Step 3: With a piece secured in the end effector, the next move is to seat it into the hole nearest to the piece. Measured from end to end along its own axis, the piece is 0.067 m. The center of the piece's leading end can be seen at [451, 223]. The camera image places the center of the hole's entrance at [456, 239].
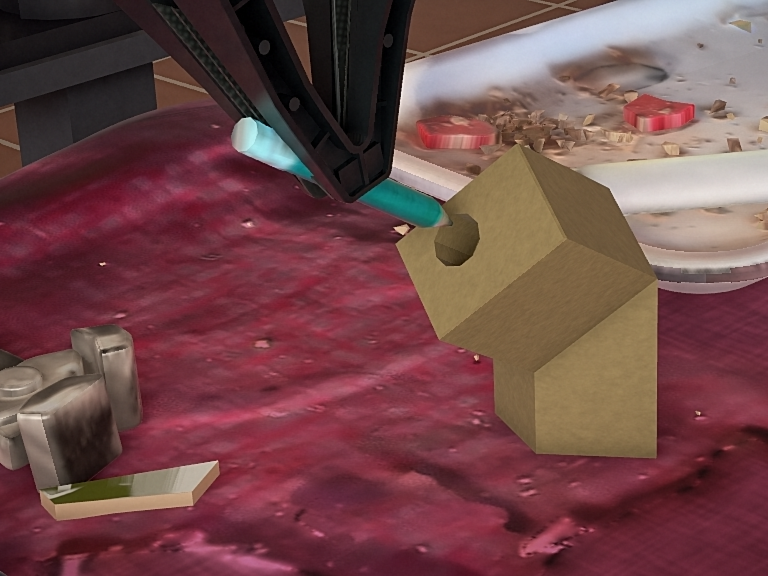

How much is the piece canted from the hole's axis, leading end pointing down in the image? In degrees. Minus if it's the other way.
0

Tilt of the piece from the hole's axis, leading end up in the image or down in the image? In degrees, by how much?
0 degrees

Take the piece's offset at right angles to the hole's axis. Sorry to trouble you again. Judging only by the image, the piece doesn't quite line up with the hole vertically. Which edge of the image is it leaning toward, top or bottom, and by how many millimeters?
Top, 3 mm

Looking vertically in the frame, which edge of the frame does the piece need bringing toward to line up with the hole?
The bottom edge

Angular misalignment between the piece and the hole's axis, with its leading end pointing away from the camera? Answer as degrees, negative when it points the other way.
-1

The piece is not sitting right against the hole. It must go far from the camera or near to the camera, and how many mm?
Near to the camera, by 3 mm.

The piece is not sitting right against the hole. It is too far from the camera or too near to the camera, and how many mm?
Too far from the camera, by 3 mm.

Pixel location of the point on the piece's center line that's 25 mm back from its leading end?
[379, 193]

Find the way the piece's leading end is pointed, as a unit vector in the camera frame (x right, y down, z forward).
[0.63, 0.24, 0.74]

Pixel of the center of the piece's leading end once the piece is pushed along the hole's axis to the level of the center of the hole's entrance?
[453, 224]

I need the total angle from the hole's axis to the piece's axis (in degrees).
1 degree
